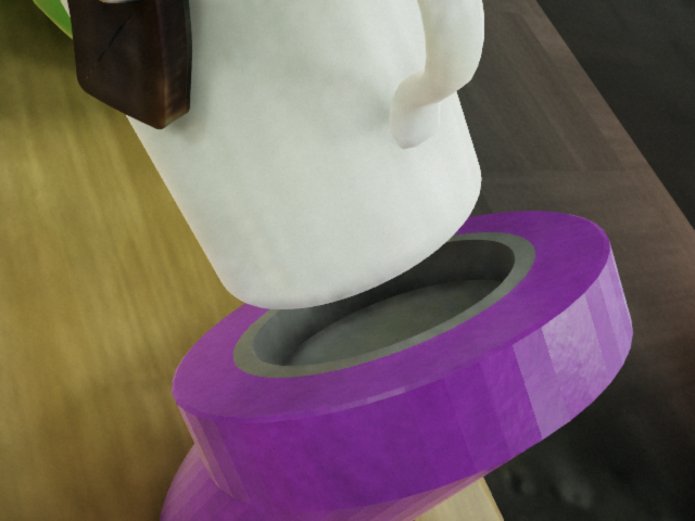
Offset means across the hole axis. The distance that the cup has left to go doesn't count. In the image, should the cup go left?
No
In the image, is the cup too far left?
Yes
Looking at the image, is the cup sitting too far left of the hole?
Yes
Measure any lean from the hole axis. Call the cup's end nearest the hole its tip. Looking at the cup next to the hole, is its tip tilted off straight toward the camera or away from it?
Its tip is tilted off away from the camera.
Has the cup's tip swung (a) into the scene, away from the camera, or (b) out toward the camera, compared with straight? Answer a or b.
a
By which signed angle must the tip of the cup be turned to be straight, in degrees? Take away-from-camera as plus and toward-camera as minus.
-11°
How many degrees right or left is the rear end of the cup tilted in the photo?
3° left.
